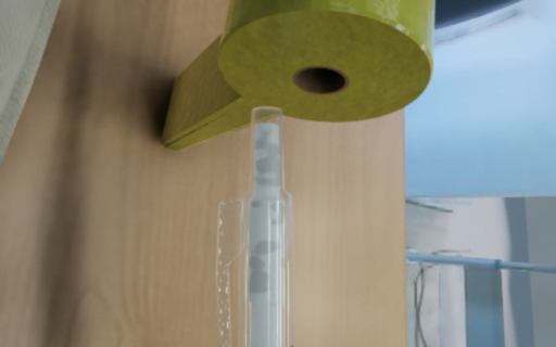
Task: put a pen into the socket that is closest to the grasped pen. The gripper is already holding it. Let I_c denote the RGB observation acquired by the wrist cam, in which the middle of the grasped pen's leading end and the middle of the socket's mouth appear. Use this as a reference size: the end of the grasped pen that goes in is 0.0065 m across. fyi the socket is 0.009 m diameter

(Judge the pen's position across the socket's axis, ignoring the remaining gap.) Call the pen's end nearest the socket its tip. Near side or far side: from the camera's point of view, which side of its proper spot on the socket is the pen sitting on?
Far side
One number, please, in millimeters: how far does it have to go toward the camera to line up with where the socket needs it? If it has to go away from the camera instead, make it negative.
+1.8 mm
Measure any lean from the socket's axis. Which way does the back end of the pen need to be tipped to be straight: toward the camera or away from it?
The back end needs to be tipped toward the camera.
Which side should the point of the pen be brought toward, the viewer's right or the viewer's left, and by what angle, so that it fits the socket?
The viewer's right, 8°
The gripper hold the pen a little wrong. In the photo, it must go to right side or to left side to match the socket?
Right side
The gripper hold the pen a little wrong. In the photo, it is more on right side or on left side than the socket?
Left side
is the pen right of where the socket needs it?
no
